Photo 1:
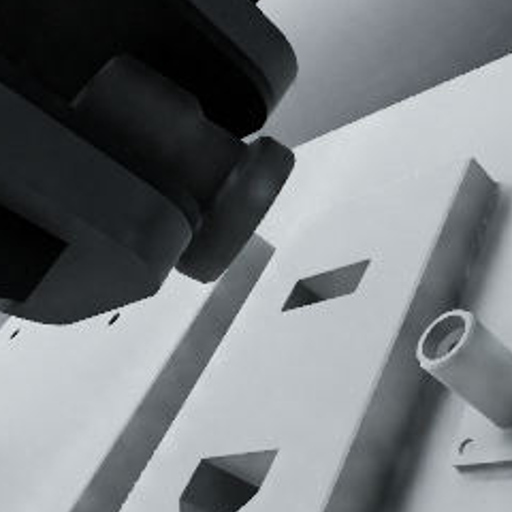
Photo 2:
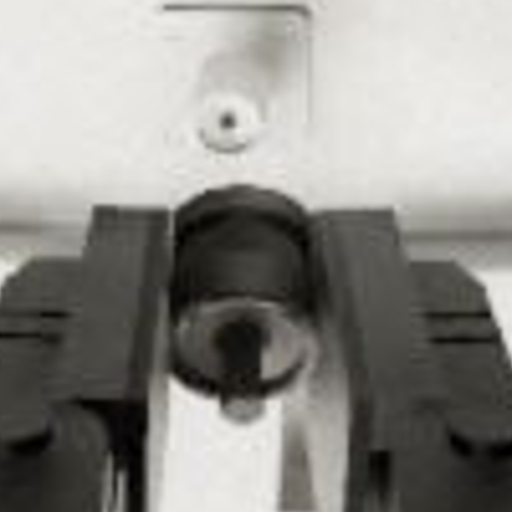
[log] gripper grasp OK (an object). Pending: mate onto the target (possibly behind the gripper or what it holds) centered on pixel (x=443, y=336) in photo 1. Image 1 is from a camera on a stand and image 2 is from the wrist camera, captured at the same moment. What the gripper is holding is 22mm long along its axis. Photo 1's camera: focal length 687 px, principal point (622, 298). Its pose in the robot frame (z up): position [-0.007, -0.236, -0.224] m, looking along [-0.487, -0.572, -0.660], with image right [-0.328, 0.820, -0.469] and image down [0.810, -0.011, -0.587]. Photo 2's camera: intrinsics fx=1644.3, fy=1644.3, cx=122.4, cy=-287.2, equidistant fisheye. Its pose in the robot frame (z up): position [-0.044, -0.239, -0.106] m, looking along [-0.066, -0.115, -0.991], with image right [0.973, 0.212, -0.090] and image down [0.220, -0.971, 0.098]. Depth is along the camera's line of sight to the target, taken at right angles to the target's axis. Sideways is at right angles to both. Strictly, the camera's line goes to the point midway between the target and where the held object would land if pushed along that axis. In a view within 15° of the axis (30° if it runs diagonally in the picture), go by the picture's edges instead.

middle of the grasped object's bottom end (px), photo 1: (253, 218)
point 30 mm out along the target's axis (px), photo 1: (223, 148)
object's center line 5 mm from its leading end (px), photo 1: (199, 188)
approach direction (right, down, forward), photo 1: [0.47, 0.59, 0.66]
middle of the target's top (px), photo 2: (227, 128)
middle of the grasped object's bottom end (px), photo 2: (240, 242)
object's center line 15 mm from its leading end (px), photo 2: (241, 354)
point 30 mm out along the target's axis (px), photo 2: (217, 244)
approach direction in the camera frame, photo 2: [0.09, -0.10, 0.99]
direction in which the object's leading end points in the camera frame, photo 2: [0.05, -0.36, 0.93]
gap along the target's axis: 24 mm
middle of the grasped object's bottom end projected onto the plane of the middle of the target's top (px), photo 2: (245, 152)
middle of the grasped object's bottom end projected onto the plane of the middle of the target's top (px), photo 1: (421, 354)

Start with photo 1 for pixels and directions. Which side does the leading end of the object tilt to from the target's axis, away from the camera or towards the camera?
towards

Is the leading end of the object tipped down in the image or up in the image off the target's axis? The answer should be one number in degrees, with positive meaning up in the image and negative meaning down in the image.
11

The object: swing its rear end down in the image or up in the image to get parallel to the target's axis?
up

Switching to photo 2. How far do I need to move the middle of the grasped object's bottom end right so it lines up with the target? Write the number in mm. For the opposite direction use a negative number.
-2

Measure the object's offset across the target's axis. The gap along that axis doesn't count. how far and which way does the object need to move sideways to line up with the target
2 mm left

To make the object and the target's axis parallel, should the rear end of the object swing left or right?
left
